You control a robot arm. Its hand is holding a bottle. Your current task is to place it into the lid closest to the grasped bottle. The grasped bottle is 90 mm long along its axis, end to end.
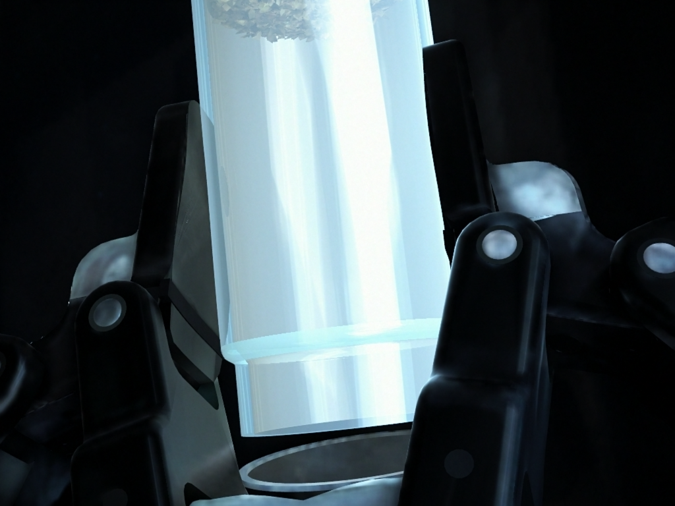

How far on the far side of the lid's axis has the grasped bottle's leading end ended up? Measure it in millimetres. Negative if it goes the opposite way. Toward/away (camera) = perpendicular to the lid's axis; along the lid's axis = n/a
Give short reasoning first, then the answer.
Leading end at (355, 423), lid at (360, 454)
Gap along the axis ≈ 6.6 mm
Pushed straight in, it lands at (361, 462)
Its miss has a component of 8.1 px toward the camera
Scale that way ≈ 1.12 px/mm
Offset = 8.1 / 1.12 = 7.2 mm
Answer: -7.2
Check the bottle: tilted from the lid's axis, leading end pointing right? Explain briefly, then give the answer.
Leading end at (355, 423)
50 mm back along its center line: (323, 138)
If it were straight, that would be at (313, 132)
The difference has a component of 8.6 px right
At about 5.7 px/mm, that's 8.6 / 5.7 = 1.5 mm
Its rear end leans asin(1.5 / 50) = 2° that way, so its leading end points left
Answer: no
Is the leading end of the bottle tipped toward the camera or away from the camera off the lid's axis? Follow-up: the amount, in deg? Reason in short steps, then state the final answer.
If it were straight, the bottle would be seen about 82° from end-on
It's seen about 87° from end-on
Its rear end leans 87 - 82 = 5° away from the camera, so its leading end points toward the camera
Answer: toward, 5°
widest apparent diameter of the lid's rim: 232 px
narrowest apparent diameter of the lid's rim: 44 px
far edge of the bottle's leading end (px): (354, 418)
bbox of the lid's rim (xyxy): [246, 430, 475, 485]
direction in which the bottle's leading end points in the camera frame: [0.11, 0.98, -0.16]
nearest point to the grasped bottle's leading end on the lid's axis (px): (355, 417)
